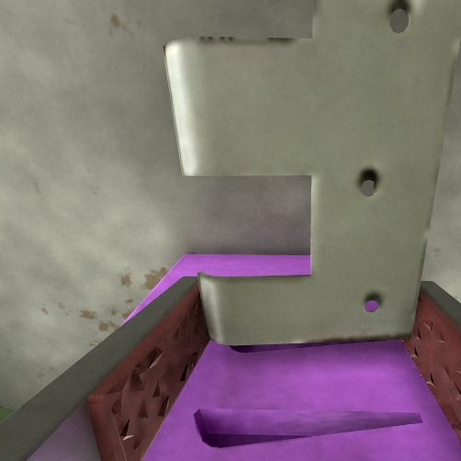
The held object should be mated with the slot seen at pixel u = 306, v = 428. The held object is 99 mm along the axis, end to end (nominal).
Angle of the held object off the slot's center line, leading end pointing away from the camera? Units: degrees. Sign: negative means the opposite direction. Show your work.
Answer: If it were straight, the held object would be seen about 44° from end-on
It's seen about 54° from end-on
Its tail end leans 54 - 44 = 10° further from the camera, so its leading end points nearer to the camera
So: -10
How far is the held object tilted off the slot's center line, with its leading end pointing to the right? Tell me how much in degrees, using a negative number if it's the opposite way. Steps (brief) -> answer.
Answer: Leading end at (307, 340)
50 mm back along its center line: (308, 110)
If it were straight, that would be at (312, 103)
The difference has a component of 3.5 px to the left
At about 5.96 px/mm, that's 3.5 / 5.96 = 0.6 mm
Its tail end leans asin(0.6 / 50) = 1° that way, so its leading end points to the right
So: +1
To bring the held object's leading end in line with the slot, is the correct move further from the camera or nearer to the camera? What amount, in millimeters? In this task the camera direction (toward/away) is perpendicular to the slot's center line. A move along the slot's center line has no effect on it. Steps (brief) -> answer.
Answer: Leading end at (307, 340), slot at (306, 428)
Gap along the axis ≈ 15.8 mm
Pushed straight in, it lands at (307, 381)
Its miss has a component of 46.7 px further from the camera
Scale that way ≈ 3.72 px/mm
Offset = 46.7 / 3.72 = 12.6 mm
So: nearer, 12.6 mm
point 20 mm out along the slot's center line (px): (307, 372)
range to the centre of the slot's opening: 7.3 cm
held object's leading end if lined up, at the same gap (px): (307, 386)
